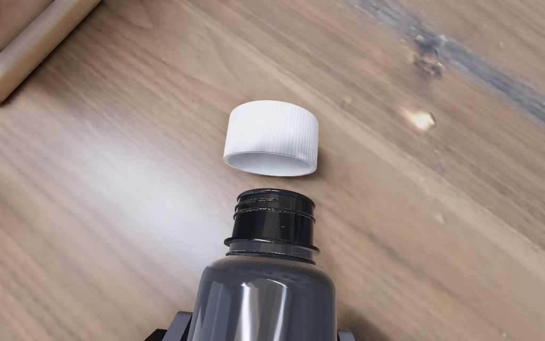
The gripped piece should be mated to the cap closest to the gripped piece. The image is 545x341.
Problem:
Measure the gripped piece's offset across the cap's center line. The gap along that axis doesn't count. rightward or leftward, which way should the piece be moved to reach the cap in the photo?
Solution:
leftward
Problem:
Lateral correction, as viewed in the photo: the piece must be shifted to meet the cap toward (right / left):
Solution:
Left
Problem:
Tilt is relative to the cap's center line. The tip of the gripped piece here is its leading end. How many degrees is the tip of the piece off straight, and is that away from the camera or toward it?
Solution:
14°, away from the camera
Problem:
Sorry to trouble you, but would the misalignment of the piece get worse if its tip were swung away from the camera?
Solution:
Yes
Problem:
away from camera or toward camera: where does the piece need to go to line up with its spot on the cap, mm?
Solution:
toward camera, 8.1 mm
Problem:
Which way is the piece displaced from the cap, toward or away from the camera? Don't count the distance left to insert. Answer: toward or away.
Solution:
away
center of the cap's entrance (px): x=269, y=166
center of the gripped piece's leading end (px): x=275, y=202
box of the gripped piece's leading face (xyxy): [237, 186, 315, 213]
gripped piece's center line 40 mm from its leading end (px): x=265, y=316
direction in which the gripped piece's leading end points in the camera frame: [0.10, -0.88, 0.46]
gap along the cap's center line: 13.3 mm
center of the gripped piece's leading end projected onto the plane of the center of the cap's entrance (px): x=278, y=171
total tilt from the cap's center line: 14°
